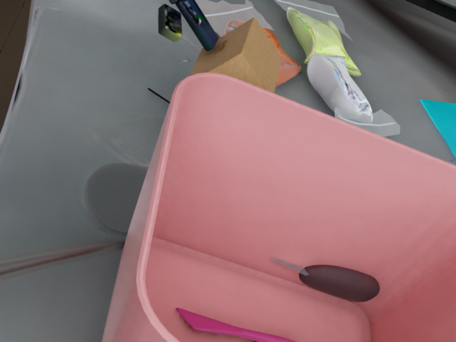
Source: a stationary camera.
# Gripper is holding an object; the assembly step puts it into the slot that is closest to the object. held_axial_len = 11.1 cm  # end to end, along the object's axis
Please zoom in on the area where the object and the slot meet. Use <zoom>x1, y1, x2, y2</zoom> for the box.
<zoom>150, 0, 250, 100</zoom>
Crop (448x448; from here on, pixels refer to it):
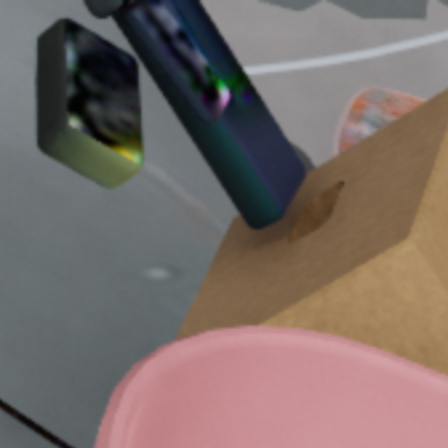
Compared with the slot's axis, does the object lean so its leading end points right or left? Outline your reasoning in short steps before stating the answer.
Leading end at (282, 206)
20 mm back along its center line: (199, 75)
If it were straight, that would be at (193, 79)
The difference has a component of 7.9 px right
At about 7.92 px/mm, that's 7.9 / 7.92 = 1.0 mm
Its back end leans asin(1.0 / 20) = 3° that way, so its leading end points left
So: left
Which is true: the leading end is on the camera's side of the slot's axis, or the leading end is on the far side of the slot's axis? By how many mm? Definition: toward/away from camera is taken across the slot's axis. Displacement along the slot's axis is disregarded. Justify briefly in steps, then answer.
Leading end at (282, 206), slot at (316, 212)
Gap along the axis ≈ 3.0 mm
Pushed straight in, it lands at (295, 225)
Its miss has a component of 1.7 px away from the camera
Scale that way ≈ 1.78 px/mm
Offset = 1.7 / 1.78 = 1.0 mm
So: 1.0 mm to the far side
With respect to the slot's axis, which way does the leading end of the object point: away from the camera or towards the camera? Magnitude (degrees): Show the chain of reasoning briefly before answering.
If it were straight, the object would be seen about 77° from end-on
It's seen about 76° from end-on
Its back end leans 77 - 76 = 1° towards the camera, so its leading end points away from the camera
So: 1° away
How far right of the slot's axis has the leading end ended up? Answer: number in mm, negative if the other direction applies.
-3.0
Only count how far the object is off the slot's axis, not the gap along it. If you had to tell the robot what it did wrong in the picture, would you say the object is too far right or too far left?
I'd say it's too far left.
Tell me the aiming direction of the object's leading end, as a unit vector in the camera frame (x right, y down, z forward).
[0.52, 0.76, 0.39]
